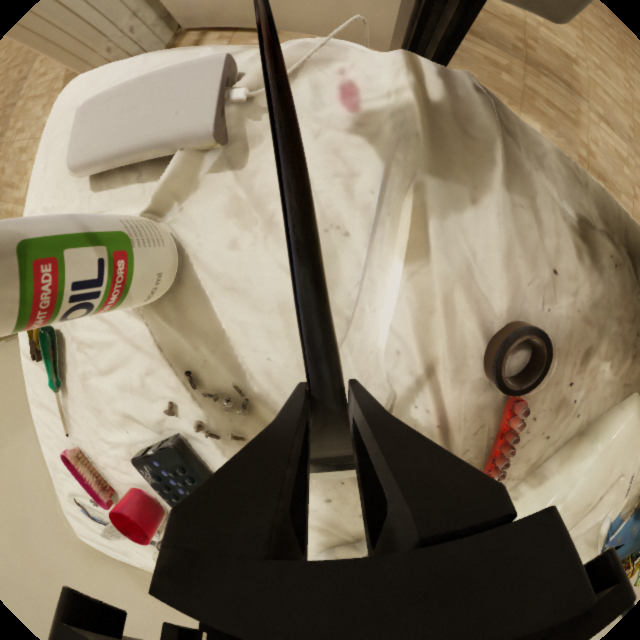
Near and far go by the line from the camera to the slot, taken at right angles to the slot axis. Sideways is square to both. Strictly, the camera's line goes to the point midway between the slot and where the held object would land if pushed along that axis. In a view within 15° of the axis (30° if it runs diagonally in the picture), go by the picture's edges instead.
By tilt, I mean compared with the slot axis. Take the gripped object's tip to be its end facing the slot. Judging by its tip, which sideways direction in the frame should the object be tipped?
Right

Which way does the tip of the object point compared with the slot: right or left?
Left

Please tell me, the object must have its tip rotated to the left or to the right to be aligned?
To the right.

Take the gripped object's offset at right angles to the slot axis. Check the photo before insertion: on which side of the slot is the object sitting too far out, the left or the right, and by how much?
The left, 3.1 mm

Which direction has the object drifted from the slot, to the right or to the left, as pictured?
It has drifted to the left.

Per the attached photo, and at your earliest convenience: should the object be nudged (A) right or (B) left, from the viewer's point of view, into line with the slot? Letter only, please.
A
